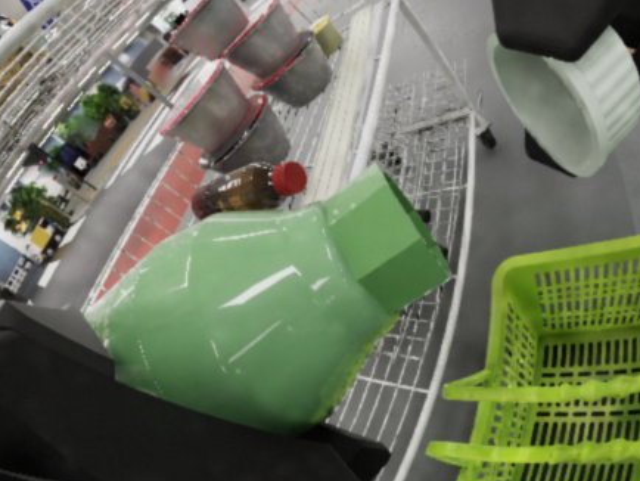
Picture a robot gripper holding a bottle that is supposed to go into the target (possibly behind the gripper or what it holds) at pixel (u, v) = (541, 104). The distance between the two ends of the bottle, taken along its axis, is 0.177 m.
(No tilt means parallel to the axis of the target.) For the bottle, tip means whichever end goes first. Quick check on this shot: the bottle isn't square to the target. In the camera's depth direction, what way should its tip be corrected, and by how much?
Away from the camera, 2°
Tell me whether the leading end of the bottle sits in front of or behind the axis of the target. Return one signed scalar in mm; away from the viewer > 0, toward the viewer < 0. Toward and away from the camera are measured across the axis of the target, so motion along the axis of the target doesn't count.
-1
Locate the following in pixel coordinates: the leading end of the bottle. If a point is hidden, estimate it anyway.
(417, 220)
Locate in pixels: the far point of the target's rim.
(525, 121)
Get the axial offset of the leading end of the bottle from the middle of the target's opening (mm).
34 mm
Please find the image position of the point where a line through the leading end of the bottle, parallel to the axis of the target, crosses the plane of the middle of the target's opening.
(549, 111)
